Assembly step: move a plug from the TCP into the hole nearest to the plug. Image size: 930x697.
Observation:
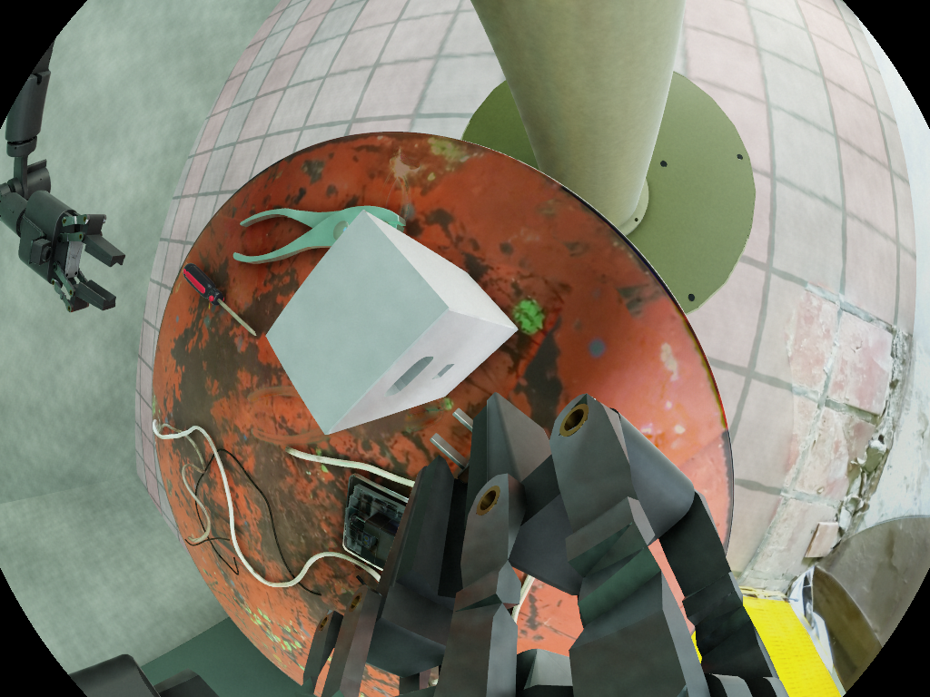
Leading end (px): (443, 423)
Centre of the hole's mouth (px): (408, 376)
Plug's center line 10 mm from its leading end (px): (464, 442)
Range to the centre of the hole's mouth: 13.0 cm
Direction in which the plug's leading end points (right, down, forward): [-0.75, -0.65, 0.12]
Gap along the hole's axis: 21.3 mm
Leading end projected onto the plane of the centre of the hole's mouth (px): (407, 378)
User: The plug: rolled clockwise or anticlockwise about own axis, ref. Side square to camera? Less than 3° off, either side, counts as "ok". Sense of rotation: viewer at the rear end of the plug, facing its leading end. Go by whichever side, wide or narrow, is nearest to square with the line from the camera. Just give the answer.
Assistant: Anticlockwise
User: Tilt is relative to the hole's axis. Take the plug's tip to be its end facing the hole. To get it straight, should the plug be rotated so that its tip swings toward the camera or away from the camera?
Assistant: Away from the camera
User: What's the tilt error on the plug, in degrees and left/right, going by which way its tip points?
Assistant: 9.2° left
